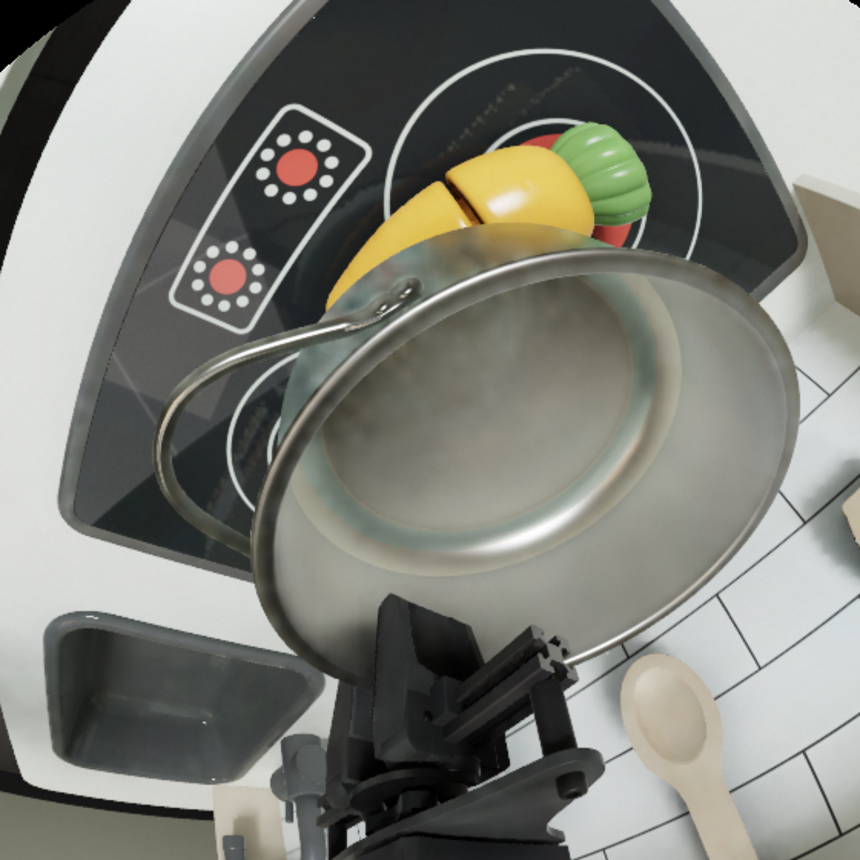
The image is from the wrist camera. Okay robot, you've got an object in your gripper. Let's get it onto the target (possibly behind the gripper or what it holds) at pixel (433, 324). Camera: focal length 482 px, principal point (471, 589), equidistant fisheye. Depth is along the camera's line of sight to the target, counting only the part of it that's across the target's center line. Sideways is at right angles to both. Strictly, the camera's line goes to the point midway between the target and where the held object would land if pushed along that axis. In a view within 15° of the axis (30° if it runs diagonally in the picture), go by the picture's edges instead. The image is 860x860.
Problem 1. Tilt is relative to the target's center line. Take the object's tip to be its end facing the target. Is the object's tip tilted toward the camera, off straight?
Yes.
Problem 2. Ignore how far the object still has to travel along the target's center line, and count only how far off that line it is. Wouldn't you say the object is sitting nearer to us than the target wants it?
No
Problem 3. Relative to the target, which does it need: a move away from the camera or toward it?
toward
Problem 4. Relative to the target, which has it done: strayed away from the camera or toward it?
away
